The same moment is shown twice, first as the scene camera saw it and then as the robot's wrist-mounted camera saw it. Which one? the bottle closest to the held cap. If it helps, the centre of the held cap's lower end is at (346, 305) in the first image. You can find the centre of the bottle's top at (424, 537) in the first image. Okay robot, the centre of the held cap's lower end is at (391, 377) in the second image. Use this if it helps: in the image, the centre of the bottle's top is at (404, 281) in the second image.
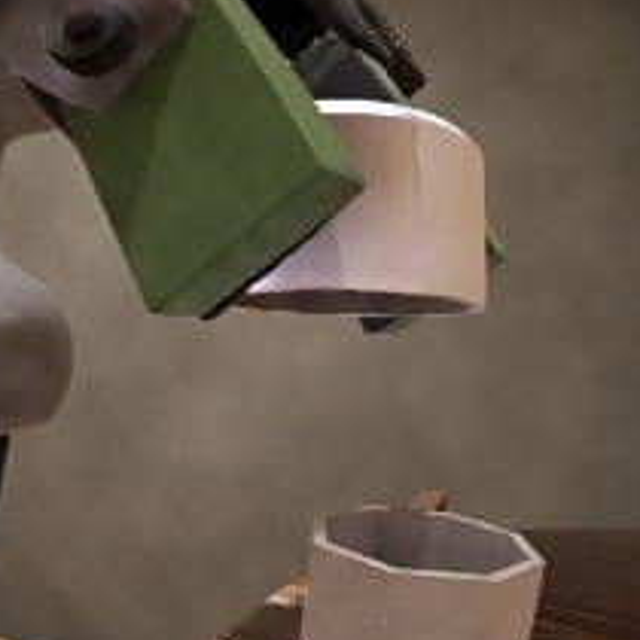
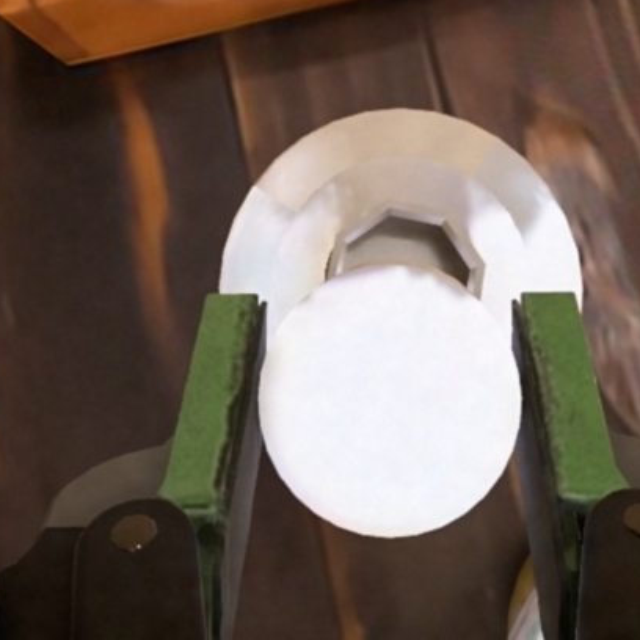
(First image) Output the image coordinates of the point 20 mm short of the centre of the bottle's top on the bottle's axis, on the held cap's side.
(444, 359)

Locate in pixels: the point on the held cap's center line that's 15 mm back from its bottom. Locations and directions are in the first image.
(346, 185)

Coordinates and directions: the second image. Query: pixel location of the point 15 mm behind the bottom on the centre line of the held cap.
(389, 394)

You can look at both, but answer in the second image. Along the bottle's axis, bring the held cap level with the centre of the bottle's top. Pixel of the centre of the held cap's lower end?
(391, 368)

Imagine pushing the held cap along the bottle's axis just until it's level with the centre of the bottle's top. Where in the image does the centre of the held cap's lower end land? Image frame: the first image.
(331, 508)

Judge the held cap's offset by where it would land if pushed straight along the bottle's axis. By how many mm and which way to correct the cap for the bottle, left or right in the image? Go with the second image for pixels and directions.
2.2 mm right

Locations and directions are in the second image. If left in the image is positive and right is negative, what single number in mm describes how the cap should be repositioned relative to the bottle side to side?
-2.2 mm

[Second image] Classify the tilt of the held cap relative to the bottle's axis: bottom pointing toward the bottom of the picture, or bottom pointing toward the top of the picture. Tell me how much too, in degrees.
4 deg up

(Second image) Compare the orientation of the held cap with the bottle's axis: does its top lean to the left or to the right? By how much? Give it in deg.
1 deg left

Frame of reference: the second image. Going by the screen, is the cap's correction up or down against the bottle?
The correction is up on the screen.

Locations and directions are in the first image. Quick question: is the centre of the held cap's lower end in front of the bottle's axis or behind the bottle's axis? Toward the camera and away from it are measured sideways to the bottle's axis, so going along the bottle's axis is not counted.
behind

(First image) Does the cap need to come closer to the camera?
Yes.
